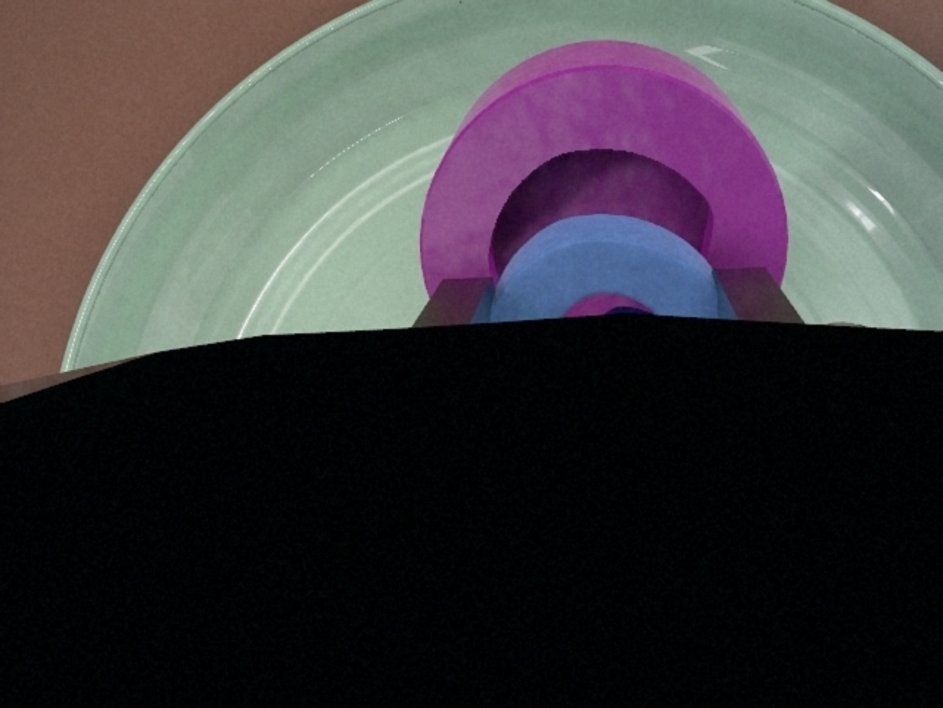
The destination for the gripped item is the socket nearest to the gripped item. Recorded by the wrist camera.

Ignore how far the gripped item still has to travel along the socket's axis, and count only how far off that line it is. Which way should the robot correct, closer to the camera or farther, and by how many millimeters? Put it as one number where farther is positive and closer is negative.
-6.0 mm

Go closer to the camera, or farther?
Closer.

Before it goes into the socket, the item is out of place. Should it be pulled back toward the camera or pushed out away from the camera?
Pulled back
